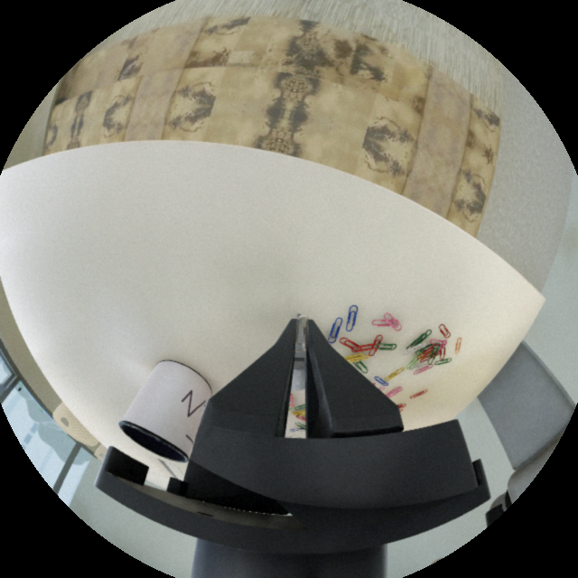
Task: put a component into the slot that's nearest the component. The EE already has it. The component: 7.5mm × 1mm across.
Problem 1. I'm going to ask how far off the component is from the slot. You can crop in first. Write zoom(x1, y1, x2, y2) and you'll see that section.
zoom(250, 300, 350, 400)
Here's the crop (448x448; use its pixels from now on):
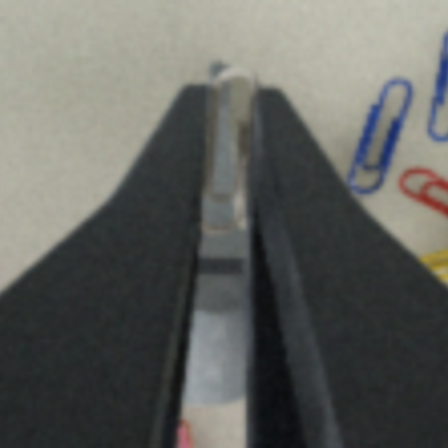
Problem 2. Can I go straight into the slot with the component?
Not yet. Turn the component 15 deg clockwise, as seen from its rear end. Then guide it straight in.
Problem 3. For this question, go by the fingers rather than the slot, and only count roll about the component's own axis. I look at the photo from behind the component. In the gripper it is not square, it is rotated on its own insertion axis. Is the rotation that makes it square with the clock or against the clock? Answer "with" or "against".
with
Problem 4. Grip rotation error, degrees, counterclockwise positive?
+15°
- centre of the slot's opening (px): [215, 266]
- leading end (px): [219, 232]
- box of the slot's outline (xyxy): [180, 256, 250, 275]
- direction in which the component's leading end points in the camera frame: [-0.03, 0.89, 0.45]
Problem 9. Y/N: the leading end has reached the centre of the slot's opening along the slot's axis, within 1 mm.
no
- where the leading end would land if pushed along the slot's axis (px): [216, 269]
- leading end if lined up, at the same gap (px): [218, 228]
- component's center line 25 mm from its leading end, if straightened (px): [229, 82]
